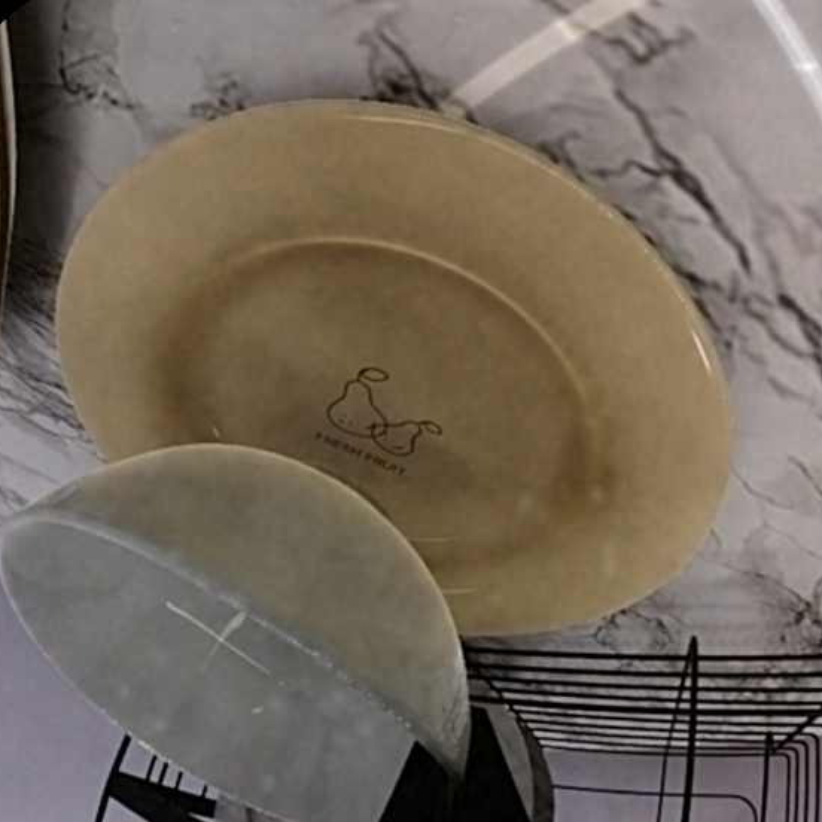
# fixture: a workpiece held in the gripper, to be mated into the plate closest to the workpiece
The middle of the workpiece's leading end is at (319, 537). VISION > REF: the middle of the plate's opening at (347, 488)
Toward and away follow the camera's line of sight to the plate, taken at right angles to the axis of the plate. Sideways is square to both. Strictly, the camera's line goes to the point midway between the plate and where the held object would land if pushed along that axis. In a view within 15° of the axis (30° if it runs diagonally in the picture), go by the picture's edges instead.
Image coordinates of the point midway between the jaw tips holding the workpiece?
(461, 726)
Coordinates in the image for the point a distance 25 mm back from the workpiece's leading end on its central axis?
(279, 600)
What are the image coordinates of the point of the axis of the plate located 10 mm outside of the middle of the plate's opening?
(335, 516)
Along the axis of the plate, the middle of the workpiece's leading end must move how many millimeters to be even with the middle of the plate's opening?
12.5 mm
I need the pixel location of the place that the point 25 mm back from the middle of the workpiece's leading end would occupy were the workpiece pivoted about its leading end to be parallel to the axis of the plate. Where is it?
(290, 616)
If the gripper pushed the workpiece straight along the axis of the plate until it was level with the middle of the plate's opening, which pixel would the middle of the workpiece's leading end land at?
(334, 502)
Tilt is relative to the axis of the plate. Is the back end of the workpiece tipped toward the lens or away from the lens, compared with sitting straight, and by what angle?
Toward the lens, 14.1°
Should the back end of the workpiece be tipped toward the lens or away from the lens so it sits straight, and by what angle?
Away from the lens, 14.1°
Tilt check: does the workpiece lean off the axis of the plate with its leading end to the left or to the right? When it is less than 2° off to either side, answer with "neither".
right
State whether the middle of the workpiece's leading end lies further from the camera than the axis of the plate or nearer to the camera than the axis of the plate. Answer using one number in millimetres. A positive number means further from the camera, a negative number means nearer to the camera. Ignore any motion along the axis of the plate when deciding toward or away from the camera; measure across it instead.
9.9
